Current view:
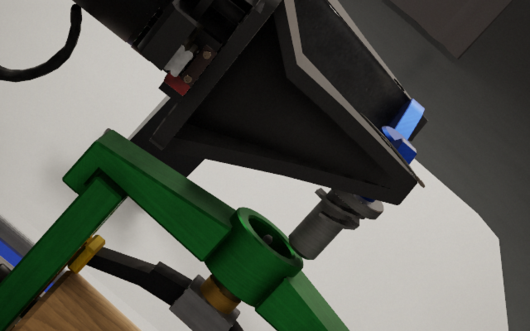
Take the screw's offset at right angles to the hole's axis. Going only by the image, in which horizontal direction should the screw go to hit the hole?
Leftward
